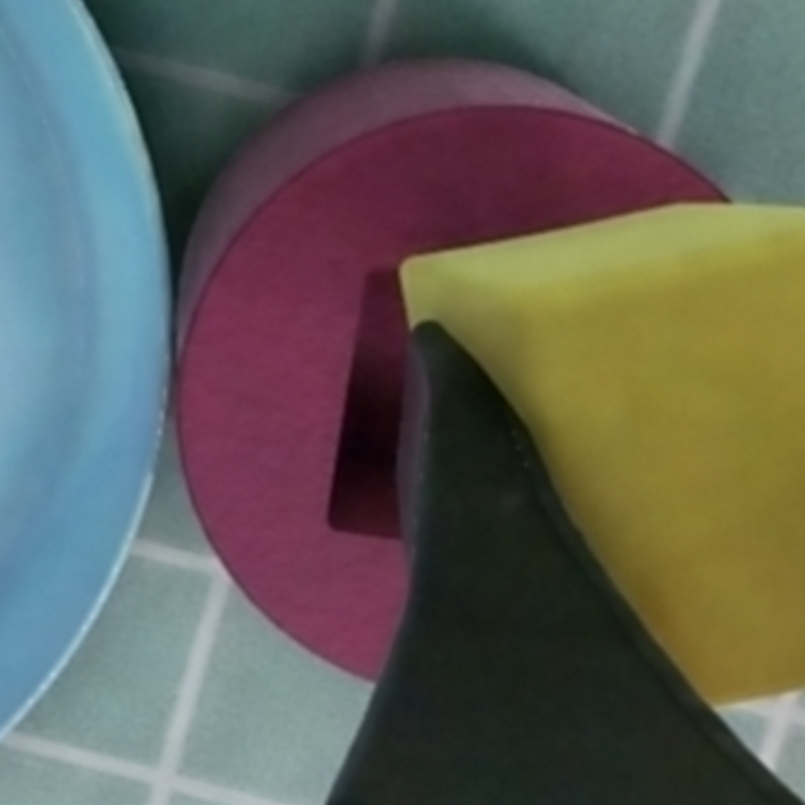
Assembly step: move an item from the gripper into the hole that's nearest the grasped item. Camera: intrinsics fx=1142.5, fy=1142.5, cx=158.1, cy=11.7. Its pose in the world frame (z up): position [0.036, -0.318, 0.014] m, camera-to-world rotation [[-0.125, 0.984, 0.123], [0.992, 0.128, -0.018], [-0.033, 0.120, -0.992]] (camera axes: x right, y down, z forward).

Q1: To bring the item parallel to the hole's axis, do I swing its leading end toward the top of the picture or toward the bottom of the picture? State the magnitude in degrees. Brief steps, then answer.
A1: Leading end at (577, 386)
30 mm back along its center line: (734, 450)
If it were straight, that would be at (698, 549)
The difference has a component of 92.1 px toward the top of the picture
At about 11.51 px/mm, that's 92.1 / 11.51 = 8.0 mm
Its tail end leans asin(8.0 / 30) = 15° that way, so its leading end points toward the bottom of the picture
=> 15° up

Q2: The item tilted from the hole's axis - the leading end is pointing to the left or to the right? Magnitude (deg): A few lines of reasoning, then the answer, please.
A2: Leading end at (577, 386)
30 mm back along its center line: (734, 450)
If it were straight, that would be at (698, 549)
The difference has a component of 36.5 px to the right
At about 12.39 px/mm, that's 36.5 / 12.39 = 2.9 mm
Its tail end leans asin(2.9 / 30) = 6° that way, so its leading end points to the left
=> 6° left

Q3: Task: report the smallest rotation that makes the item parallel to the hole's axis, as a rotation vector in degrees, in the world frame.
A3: [4, 16, 0]

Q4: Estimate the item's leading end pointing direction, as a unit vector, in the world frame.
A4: [0.28, -0.06, -0.96]

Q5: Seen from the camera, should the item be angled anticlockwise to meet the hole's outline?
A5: No

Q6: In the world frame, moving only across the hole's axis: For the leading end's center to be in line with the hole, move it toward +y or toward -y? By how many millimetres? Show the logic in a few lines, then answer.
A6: Move to the right ≈ -4.2 mm, along [-0.13, 0.99, 0.00]
Move toward the bottom of the picture ≈ 12.3 mm, along [0.99, 0.13, 0.00]
y: -4.2 × 0.99 + 12.3 × 0.13 = -2.6 mm
=> 2.6 mm -y

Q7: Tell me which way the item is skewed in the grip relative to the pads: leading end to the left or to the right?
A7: Left

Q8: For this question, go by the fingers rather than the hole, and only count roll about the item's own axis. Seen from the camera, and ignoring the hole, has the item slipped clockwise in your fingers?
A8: No

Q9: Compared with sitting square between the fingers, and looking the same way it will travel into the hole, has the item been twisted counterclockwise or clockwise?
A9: counterclockwise

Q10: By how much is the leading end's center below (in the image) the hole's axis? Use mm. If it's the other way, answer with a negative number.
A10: -12.3

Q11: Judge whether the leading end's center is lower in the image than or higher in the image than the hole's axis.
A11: Higher
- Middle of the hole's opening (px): (491, 415)
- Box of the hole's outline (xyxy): [323, 256, 665, 571]
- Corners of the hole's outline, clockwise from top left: (366, 256), (665, 296), (613, 571), (323, 531)
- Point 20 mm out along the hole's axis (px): (539, 503)
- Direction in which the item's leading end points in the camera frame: [-0.07, 0.15, 0.99]
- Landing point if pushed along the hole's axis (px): (529, 321)
